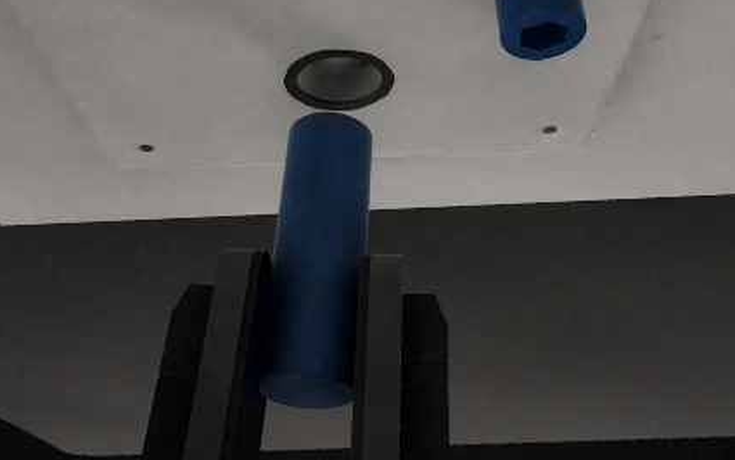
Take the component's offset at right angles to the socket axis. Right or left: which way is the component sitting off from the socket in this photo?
left

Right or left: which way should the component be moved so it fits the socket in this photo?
right

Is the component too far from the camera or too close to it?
Too close to the camera, by 1.7 mm.

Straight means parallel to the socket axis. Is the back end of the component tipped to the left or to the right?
left

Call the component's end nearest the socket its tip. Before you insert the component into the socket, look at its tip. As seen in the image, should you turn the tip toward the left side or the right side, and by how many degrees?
The left side, 5 degrees

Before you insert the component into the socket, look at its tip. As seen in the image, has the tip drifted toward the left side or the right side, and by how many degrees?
The right side, 5 degrees

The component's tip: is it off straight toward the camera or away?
Away, by 7°.

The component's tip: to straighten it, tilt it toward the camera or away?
Toward, by 7°.
